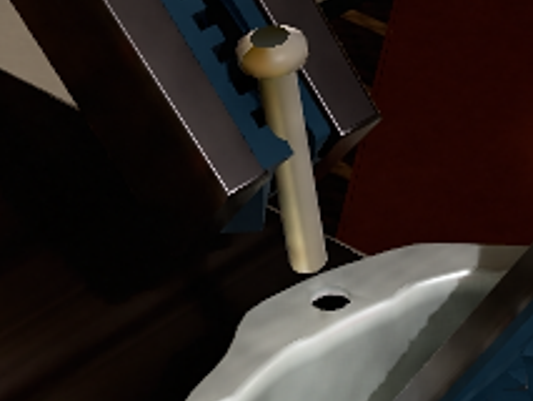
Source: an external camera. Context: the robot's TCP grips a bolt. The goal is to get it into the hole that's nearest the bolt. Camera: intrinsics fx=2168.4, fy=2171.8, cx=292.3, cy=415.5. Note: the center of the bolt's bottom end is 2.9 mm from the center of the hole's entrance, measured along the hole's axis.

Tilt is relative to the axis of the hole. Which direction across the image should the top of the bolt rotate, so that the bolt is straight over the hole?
Right

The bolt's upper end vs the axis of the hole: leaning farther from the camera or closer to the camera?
Closer

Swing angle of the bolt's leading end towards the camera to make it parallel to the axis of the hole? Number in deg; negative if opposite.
3.0

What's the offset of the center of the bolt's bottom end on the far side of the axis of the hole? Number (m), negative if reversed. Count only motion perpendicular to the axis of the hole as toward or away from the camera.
0.0026

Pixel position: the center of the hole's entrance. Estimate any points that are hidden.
[330, 298]

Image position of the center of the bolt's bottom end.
[309, 265]

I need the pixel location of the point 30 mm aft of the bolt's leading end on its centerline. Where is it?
[269, 38]

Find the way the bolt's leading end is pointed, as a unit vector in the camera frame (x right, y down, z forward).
[0.14, 0.73, 0.67]

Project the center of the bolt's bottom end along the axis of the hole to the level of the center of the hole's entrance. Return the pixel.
[310, 286]
